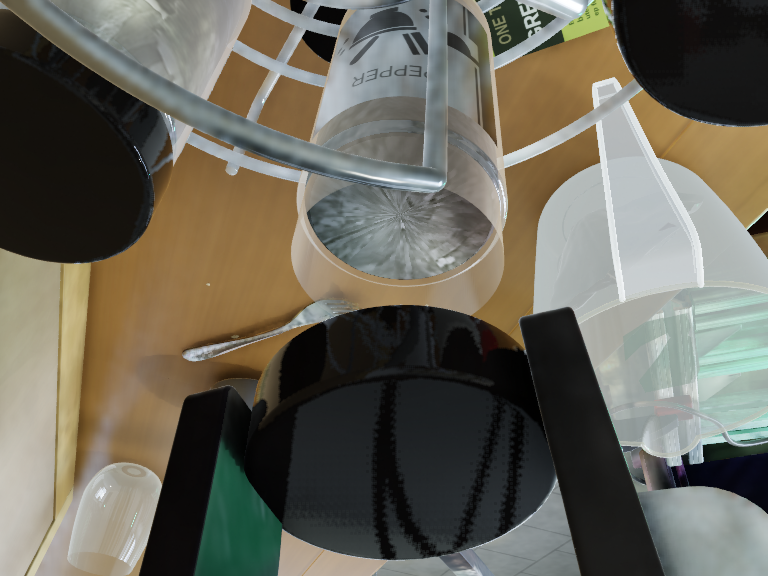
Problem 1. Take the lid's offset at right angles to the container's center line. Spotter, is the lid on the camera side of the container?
No
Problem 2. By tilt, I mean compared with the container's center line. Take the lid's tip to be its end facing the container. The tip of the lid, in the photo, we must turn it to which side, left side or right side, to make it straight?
right
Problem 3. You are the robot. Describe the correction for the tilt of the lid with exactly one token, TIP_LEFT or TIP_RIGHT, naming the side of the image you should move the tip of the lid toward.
TIP_RIGHT
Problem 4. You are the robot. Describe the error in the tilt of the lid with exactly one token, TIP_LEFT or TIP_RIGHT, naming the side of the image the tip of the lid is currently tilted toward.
TIP_LEFT
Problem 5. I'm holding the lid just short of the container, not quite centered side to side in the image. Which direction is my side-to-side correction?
Leftward.
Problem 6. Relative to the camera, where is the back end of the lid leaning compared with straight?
Toward the camera
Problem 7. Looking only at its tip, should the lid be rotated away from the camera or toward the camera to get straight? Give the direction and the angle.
Toward the camera, 7°
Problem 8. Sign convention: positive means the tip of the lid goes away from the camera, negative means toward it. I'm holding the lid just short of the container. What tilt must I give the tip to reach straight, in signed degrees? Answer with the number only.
-7
